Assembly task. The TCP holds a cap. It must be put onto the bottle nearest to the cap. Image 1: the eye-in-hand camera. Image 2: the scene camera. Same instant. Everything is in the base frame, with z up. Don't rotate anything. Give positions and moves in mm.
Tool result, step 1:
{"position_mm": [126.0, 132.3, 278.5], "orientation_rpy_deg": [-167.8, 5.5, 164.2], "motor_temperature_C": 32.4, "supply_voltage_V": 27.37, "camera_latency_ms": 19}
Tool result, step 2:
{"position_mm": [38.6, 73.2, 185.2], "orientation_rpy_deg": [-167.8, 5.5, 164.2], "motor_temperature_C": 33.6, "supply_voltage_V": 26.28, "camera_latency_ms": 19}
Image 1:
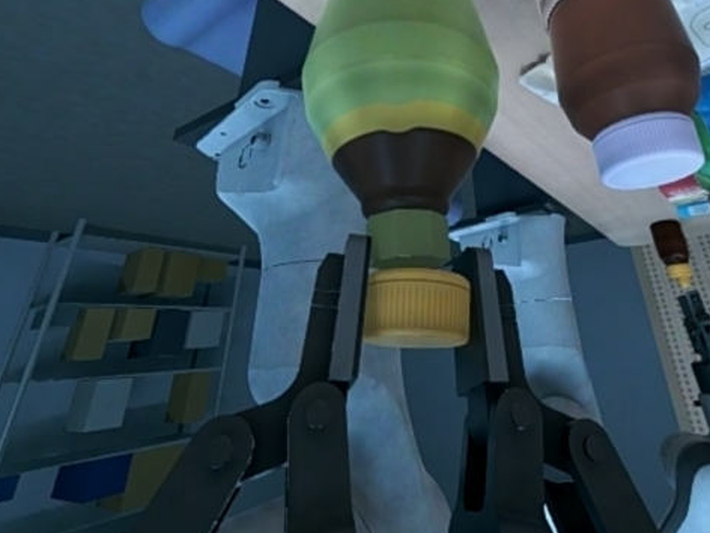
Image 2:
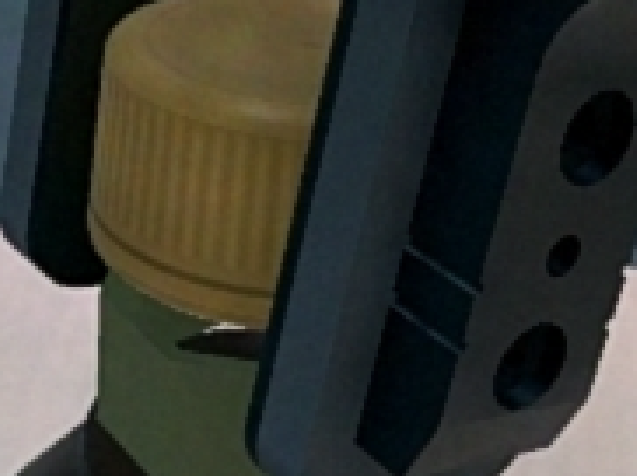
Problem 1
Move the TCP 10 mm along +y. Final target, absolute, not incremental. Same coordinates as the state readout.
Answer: [38.6, 83.2, 185.2]

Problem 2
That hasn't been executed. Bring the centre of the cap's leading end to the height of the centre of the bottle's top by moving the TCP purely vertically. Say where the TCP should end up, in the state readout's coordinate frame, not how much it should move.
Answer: [38.6, 73.2, 180.1]

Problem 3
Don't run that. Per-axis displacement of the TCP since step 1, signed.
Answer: [-87.4, -59.1, -93.3]
